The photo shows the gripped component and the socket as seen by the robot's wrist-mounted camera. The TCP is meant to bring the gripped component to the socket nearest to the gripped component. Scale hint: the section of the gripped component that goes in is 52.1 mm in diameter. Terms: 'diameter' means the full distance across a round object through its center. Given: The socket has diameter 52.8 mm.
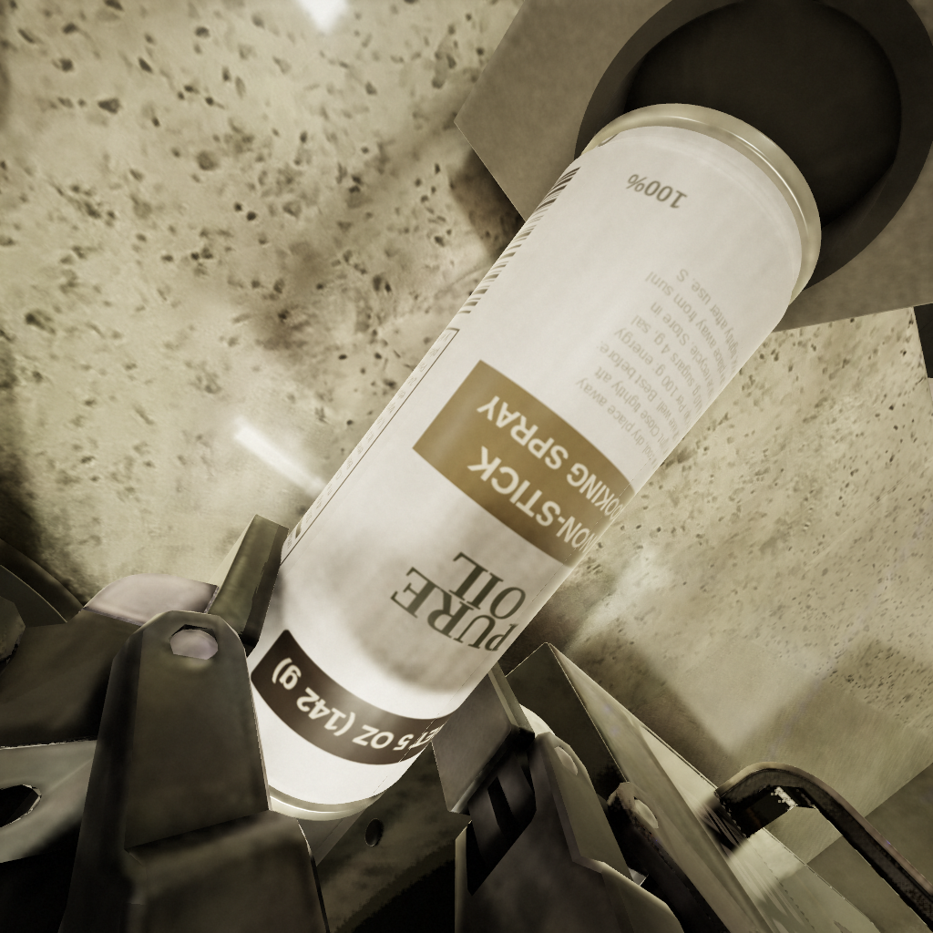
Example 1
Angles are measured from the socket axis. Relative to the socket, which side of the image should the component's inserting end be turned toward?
Left

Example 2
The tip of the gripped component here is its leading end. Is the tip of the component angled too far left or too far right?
Too far right

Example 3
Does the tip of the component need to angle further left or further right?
Further left

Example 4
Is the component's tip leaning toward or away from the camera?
It's leaning toward the camera.

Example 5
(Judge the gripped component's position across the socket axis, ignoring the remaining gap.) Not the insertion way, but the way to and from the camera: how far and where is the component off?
3.9 mm too far from the camera

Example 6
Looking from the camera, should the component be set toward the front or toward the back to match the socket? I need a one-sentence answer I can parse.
It should be set toward the front.

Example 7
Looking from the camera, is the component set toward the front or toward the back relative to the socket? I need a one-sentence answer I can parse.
It is set toward the back.
